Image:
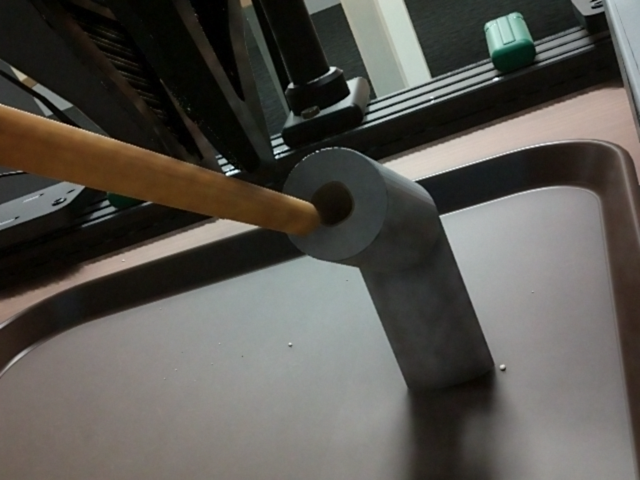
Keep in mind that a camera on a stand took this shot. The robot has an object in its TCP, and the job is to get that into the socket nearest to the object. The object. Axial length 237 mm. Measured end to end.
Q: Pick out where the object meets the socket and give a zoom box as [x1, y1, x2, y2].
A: [240, 170, 390, 320]
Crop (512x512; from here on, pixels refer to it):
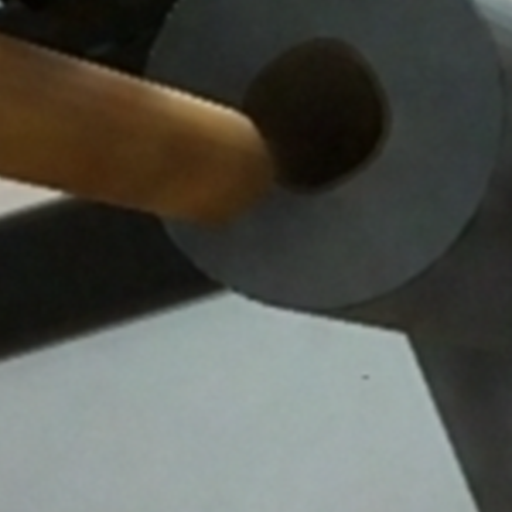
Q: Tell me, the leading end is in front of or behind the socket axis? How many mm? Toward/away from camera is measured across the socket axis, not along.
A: behind, 0.9 mm
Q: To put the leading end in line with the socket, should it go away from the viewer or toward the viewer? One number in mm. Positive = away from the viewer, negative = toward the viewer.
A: -0.9
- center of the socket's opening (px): (316, 116)
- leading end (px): (227, 170)
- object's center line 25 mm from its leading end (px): (81, 130)
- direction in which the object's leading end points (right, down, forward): [0.34, 0.08, 0.94]
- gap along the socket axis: 10.6 mm
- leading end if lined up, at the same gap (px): (264, 97)
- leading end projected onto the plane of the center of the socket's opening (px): (280, 185)
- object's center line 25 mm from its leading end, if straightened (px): (84, 127)
